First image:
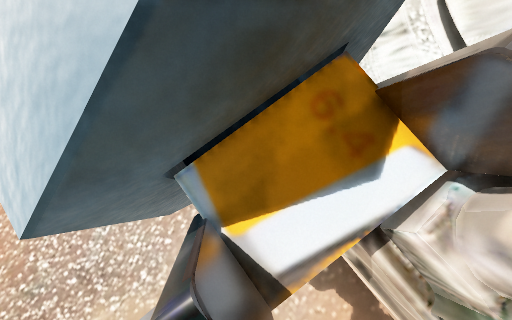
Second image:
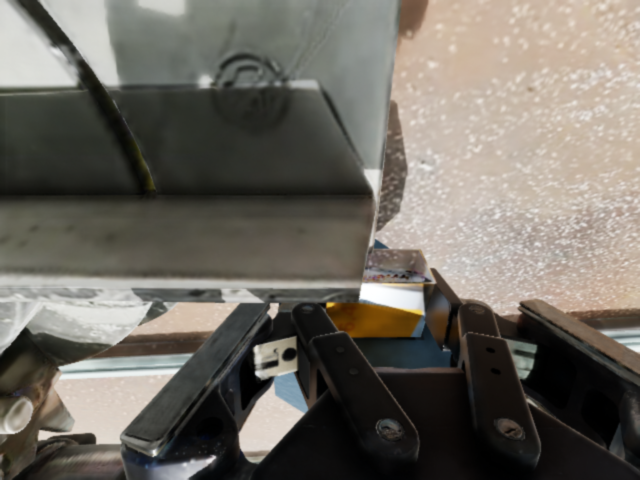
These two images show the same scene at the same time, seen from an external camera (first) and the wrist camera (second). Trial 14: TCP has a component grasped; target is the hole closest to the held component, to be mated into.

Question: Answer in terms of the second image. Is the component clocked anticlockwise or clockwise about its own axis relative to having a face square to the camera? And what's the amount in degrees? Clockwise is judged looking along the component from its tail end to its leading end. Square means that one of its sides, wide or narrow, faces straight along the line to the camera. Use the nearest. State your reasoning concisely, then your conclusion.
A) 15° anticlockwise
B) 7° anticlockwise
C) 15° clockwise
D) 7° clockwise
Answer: Across its leading end, its midline runs from (319,317) to (414,317)
Square to the camera, that would run from (320,308) to (415,327)
So it's rolled about 15° anticlockwise
=> A

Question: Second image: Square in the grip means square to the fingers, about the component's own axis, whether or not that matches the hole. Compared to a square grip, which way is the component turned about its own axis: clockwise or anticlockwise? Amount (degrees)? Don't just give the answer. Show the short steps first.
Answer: Across its leading end, its midline runs from (319,317) to (414,317)
Square in the fingers, that would run from (319,316) to (414,318)
So it's rolled about 2° anticlockwise
=> 2° anticlockwise

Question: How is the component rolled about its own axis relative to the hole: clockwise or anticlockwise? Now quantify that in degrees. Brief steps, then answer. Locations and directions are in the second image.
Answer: Across its leading end, its midline runs from (319,317) to (414,317)
Matched to the hole, that would run from (319,316) to (414,318)
So it's rolled about 2° anticlockwise
=> 2° anticlockwise

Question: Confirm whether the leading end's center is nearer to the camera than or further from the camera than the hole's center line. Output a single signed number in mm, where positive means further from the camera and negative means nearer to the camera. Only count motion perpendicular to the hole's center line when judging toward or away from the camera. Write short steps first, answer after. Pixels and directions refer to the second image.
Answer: The second image: leading end at (367,317), hole at (366,314)
The first image: leading end at (262,127), hole at (260,127)
Let g be the gap along the axis, d the offset away from the second image's camera, and s the offset to the right in the second image
s ≈ 0.6 mm
In the second image it looks -1.3 mm out along the axis: 0.66 g + 0.75 d = -1.3
In the first image it looks 0.3 mm out along the axis: 0.96 g + 0.24 d - 0.11 s = 0.3
Solving: g = 1.0 mm, d = -2.7 mm
=> -2.7

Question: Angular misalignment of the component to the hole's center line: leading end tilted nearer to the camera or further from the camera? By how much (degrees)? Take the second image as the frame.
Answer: 3° nearer

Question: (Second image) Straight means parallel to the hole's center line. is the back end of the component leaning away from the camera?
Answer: yes
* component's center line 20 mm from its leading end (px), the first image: (305,183)
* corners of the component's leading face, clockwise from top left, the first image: (173,176), (346,49), (317,96), (204,180)
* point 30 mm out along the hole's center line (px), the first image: (325,209)
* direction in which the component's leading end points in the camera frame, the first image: [-0.60, -0.79, 0.11]
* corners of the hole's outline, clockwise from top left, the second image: (314,292), (411,294), (424,340), (313,337)
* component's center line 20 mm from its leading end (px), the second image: (371,288)
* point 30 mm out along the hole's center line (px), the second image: (373,272)
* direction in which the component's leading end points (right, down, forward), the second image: [-0.04, 0.82, 0.57]
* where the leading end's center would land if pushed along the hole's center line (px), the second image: (366,318)
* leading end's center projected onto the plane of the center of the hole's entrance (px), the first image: (259,124)

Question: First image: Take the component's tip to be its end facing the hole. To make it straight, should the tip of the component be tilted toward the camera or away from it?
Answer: The tip should be tilted 2° away from the camera.

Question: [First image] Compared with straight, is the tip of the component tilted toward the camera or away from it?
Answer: The tip is tilted 2° toward the camera.
